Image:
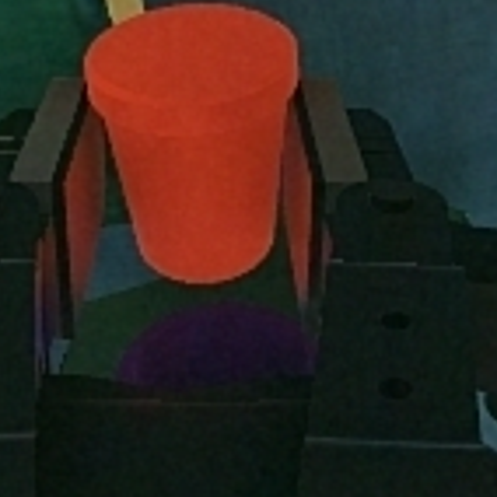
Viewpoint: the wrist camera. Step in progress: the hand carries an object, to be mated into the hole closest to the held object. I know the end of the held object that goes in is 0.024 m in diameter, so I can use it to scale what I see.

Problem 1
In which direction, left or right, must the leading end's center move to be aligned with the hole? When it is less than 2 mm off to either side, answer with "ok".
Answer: ok
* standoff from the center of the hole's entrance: 17.9 mm
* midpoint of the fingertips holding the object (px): (192, 156)
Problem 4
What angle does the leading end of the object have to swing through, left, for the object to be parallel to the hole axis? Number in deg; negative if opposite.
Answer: 0
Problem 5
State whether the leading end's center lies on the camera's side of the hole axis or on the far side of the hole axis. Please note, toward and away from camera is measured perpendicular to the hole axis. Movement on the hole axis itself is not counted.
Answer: far side
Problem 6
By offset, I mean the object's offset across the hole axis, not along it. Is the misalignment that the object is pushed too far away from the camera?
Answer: Yes
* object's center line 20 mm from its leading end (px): (197, 133)
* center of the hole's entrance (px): (222, 373)
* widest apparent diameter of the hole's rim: 178 px
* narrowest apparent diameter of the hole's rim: 127 px
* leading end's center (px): (206, 242)
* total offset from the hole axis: 11.2 mm
